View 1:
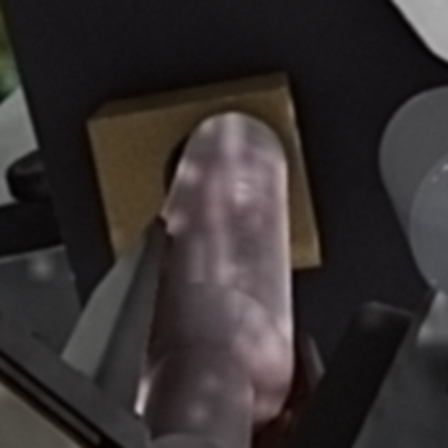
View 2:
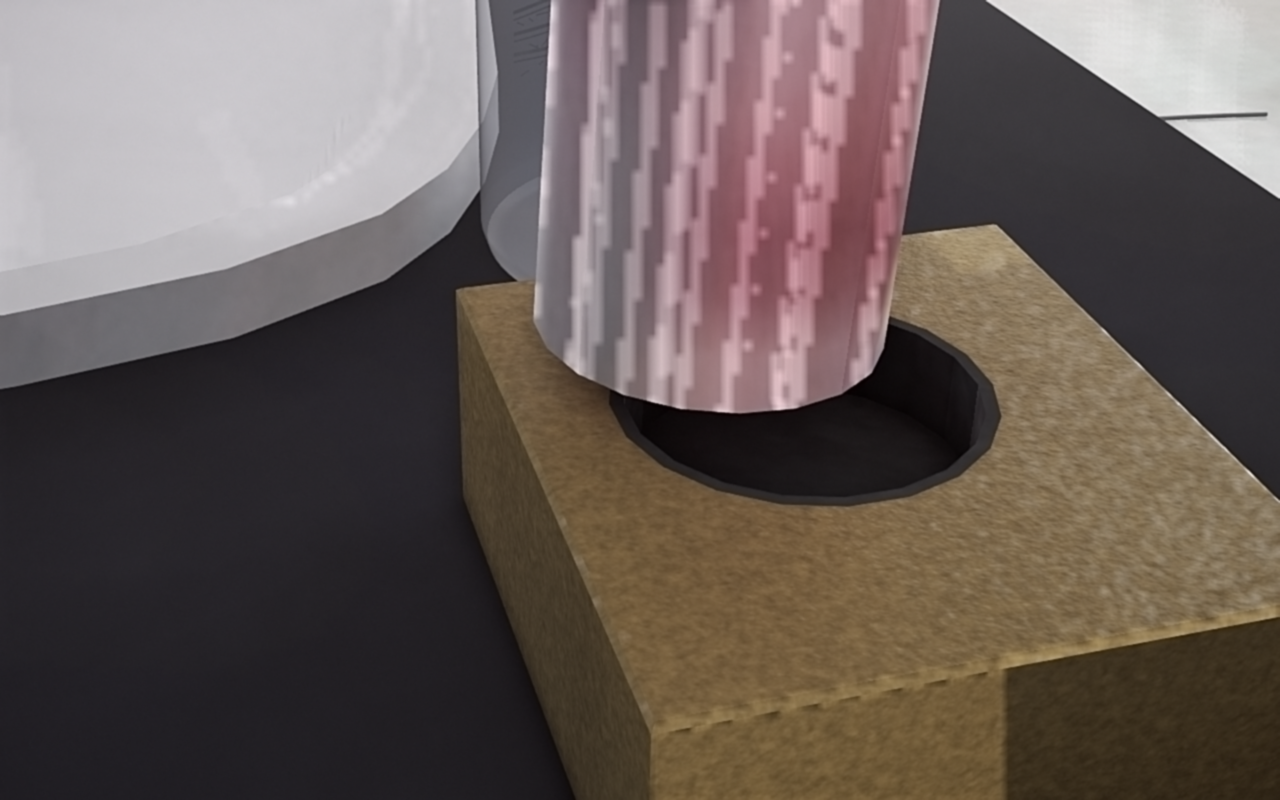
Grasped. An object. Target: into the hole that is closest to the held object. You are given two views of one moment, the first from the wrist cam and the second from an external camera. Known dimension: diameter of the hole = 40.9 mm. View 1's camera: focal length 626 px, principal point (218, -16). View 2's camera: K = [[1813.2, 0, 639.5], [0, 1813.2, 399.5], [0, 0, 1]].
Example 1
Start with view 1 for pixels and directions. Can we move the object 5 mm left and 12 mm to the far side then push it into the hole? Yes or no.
No. Swing the object's tail end 3° to the near side, pivoting on its leading end. Then make that move, and guide it straight in.
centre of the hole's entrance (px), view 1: (216, 180)
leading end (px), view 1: (234, 161)
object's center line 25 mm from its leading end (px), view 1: (230, 189)
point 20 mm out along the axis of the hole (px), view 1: (211, 200)
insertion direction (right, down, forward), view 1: [0.10, -0.07, 0.99]
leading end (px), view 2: (708, 321)
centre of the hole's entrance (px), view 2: (803, 393)
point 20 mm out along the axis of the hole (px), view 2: (816, 237)
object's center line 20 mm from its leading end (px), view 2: (725, 162)
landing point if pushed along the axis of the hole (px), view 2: (706, 361)
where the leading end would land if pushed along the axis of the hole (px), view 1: (235, 157)
